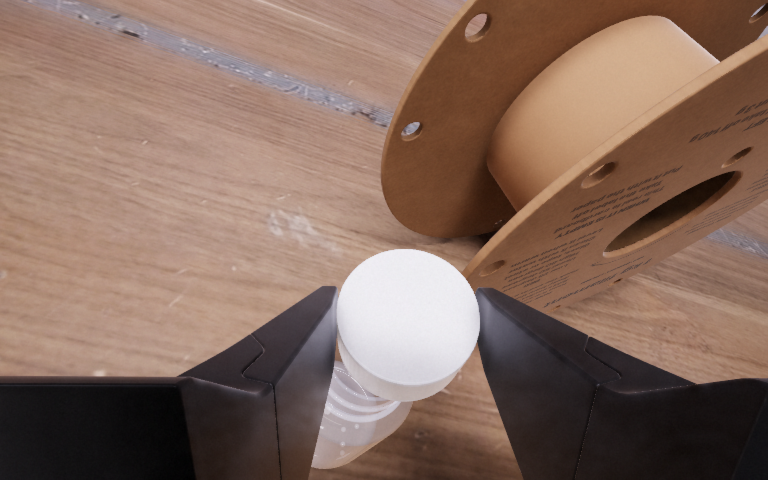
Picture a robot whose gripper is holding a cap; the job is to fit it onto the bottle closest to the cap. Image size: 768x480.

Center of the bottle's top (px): (374, 347)
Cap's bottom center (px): (401, 334)
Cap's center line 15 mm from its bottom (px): (407, 314)
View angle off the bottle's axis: 27°
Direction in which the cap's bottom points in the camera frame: [-0.06, 0.52, 0.85]
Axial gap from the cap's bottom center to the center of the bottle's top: 9 mm
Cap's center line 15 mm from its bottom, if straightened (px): (420, 311)
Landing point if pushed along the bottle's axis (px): (392, 345)
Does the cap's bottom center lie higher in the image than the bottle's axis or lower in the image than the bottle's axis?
Higher
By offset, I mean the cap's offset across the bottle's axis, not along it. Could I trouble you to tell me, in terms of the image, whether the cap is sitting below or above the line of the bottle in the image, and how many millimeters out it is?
Above, 1 mm
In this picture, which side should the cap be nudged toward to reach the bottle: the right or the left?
It should be nudged toward the left.
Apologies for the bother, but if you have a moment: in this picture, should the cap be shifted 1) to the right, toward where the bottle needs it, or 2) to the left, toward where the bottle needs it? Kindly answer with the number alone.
2
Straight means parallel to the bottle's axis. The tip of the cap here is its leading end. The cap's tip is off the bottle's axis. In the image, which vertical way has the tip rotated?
Up
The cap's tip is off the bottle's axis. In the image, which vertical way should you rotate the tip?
Down
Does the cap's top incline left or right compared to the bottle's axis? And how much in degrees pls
Left, 14°
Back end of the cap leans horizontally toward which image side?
Left
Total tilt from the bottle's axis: 14°
